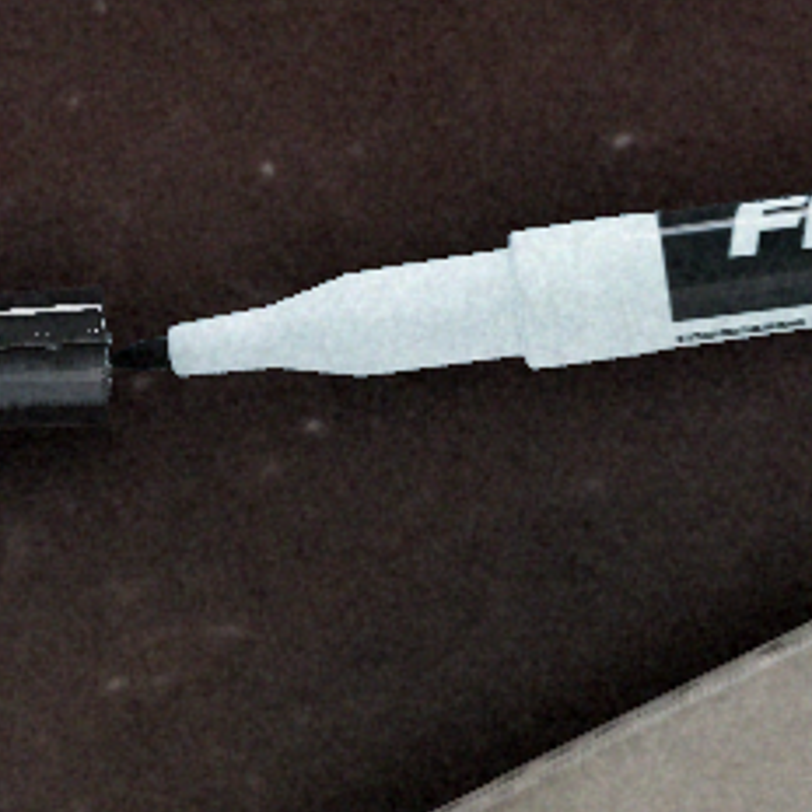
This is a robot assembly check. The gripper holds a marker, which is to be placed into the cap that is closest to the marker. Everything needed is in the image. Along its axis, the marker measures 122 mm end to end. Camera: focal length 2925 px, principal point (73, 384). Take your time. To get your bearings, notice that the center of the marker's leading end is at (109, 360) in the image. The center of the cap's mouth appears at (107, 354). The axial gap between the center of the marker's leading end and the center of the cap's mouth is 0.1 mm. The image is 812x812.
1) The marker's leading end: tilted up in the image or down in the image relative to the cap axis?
Down
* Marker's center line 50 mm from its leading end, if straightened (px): (727, 324)
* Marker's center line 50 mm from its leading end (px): (734, 269)

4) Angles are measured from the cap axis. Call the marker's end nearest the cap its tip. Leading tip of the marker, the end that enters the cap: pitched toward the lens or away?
Away
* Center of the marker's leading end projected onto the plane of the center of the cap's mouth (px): (108, 360)
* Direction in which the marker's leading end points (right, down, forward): [-0.97, 0.14, 0.18]
